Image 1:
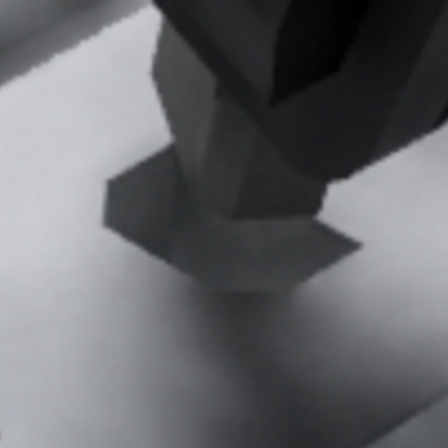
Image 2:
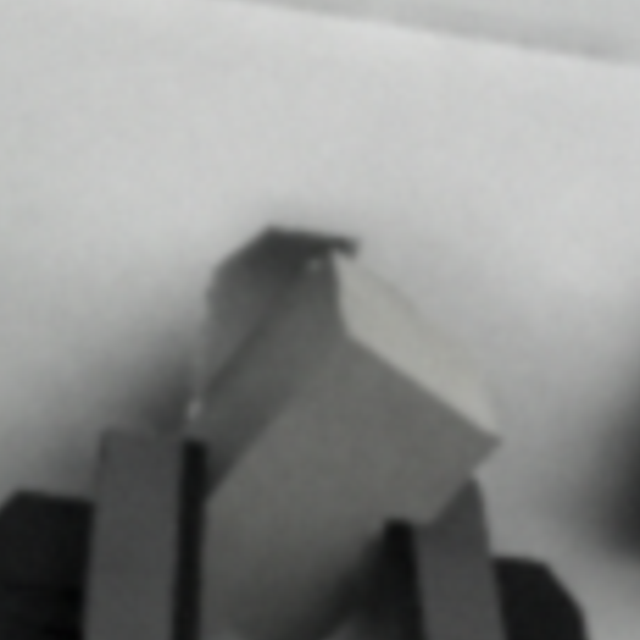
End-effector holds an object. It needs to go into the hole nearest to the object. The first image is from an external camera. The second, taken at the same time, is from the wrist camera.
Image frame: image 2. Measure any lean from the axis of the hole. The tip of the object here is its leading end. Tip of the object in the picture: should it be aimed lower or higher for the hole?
lower
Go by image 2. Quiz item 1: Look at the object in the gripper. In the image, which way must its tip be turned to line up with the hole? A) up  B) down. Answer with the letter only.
B
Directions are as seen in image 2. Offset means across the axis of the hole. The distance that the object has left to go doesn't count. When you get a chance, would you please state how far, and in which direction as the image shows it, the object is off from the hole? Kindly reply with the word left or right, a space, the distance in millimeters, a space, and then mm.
right 2.2 mm
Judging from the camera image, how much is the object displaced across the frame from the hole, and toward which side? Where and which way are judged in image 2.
2.2 mm toward the right
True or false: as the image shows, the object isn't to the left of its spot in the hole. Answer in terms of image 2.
True
